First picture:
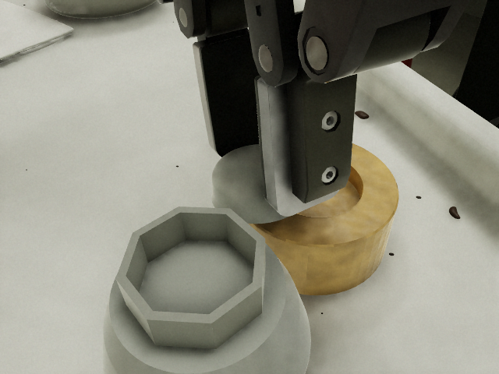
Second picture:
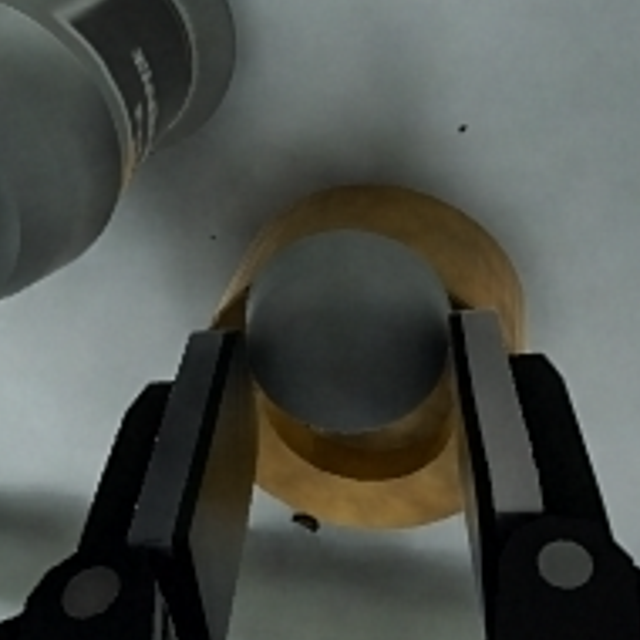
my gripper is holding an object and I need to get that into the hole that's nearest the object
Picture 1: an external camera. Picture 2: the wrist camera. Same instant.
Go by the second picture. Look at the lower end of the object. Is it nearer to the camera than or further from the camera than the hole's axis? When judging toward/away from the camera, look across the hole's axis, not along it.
Nearer
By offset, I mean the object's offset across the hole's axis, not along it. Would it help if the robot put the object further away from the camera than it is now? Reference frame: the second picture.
Yes
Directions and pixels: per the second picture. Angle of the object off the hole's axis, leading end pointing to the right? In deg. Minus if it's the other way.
-7.8
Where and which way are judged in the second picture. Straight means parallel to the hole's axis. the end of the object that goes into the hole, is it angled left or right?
left
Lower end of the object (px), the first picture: (259, 192)
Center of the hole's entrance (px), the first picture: (315, 182)
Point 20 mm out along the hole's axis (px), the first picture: (319, 133)
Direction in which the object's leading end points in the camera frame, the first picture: [0.08, 0.81, 0.58]
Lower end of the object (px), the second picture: (348, 318)
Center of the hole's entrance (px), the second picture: (357, 406)
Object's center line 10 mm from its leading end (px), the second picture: (346, 363)
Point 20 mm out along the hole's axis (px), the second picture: (334, 505)
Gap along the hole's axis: 0.0045 m
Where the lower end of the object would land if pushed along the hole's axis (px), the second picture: (353, 299)
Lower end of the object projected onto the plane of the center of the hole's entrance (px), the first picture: (259, 202)
